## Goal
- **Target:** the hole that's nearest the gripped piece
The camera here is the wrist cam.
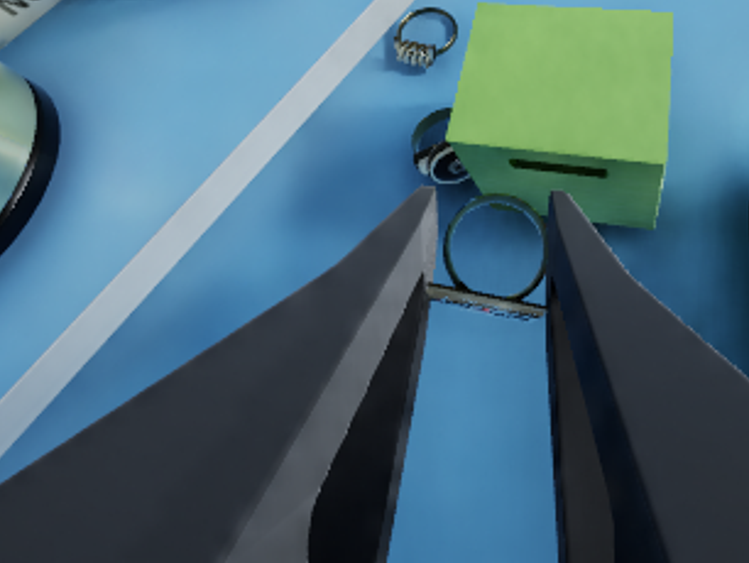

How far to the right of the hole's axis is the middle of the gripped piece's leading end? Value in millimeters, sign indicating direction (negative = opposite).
-9.2
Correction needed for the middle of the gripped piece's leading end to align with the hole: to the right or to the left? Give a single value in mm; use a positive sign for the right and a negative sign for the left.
9.2
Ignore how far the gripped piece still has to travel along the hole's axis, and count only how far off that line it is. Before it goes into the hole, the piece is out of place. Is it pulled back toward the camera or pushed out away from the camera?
Pulled back
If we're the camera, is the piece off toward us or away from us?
toward us
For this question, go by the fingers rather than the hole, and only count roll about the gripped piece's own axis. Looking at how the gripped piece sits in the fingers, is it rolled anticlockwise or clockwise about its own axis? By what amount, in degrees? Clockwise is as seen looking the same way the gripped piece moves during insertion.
3° clockwise
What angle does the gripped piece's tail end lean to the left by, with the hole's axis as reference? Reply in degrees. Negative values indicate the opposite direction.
0
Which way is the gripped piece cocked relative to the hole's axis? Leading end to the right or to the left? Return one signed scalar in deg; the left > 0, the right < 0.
0
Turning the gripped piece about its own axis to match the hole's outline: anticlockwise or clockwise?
anticlockwise
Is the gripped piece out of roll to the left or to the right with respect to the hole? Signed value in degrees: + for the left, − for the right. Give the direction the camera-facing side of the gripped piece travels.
-14
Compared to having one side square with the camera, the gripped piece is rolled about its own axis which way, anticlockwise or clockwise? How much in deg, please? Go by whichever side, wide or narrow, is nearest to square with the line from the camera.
1° clockwise
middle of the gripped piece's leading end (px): [506, 195]
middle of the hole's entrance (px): [558, 168]
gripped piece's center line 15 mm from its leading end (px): [491, 276]
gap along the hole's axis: 9.1 mm
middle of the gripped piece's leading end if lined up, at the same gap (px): [552, 211]
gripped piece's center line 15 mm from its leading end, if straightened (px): [492, 277]
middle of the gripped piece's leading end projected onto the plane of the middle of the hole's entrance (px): [514, 150]
